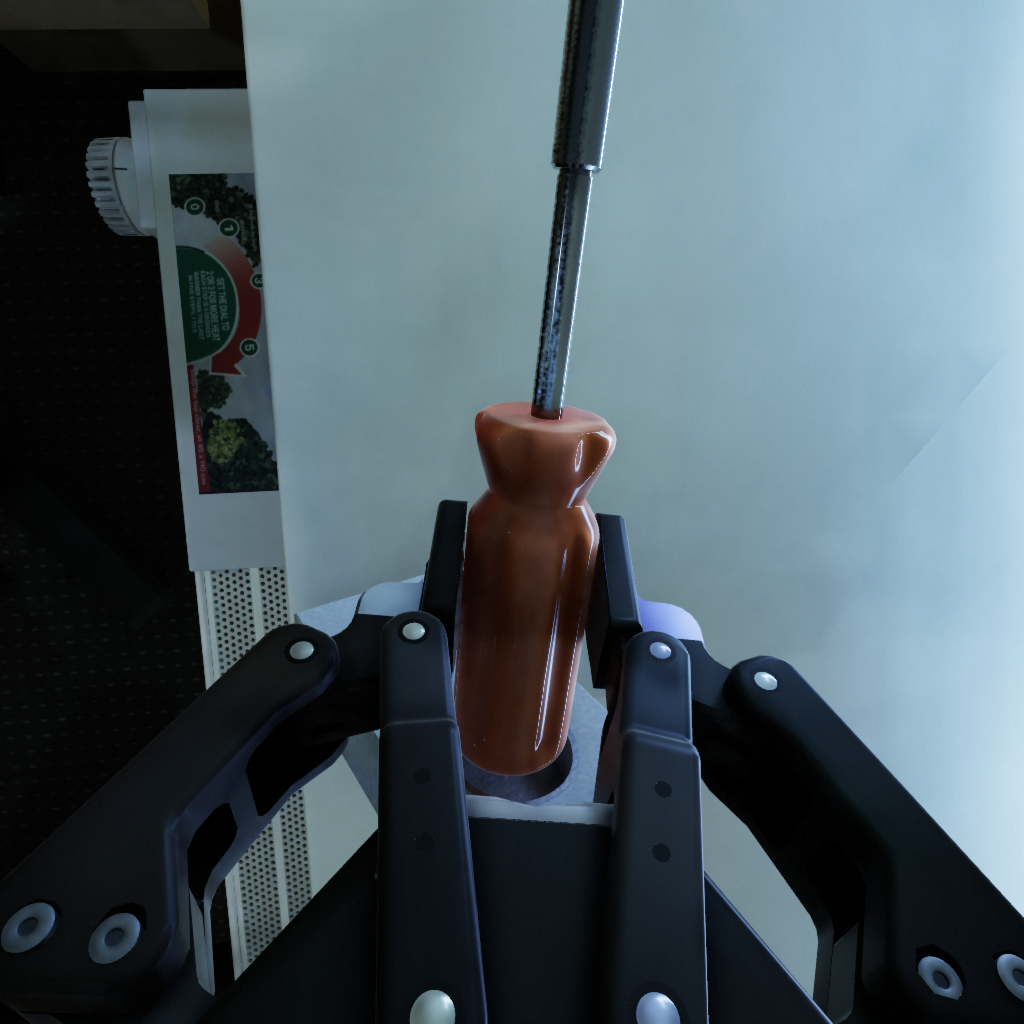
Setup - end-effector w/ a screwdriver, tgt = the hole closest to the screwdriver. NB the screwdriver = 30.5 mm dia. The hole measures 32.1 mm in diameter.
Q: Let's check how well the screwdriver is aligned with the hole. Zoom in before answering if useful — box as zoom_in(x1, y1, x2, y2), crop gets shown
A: zoom_in(270, 290, 830, 850)
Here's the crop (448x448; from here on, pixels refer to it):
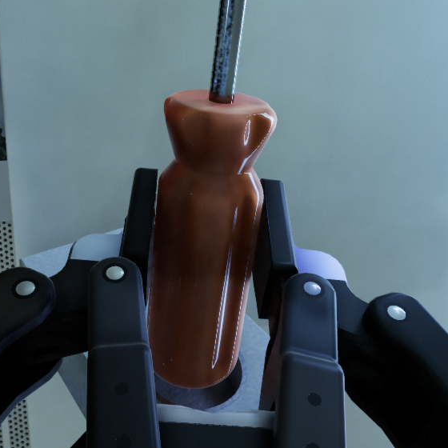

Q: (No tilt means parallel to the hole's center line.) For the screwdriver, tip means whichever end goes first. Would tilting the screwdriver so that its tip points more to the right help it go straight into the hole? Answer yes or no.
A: no

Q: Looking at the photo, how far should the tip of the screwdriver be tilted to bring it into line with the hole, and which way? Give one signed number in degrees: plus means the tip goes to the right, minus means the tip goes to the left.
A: -2°

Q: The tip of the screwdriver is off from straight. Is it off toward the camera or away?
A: toward

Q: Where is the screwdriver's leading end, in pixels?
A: (189, 359)

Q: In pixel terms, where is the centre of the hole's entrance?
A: (194, 366)

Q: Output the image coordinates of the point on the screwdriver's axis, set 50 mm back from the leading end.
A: (205, 225)

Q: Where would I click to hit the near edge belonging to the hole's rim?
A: (187, 408)

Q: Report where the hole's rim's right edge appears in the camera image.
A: (242, 374)

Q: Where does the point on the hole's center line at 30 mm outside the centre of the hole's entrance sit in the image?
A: (205, 297)

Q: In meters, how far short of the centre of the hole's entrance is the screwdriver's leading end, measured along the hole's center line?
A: 0.003 m

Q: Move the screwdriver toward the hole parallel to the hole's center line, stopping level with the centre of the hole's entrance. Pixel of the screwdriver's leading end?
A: (188, 365)

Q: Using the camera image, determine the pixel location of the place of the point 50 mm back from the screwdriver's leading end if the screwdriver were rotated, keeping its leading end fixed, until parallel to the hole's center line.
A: (208, 235)
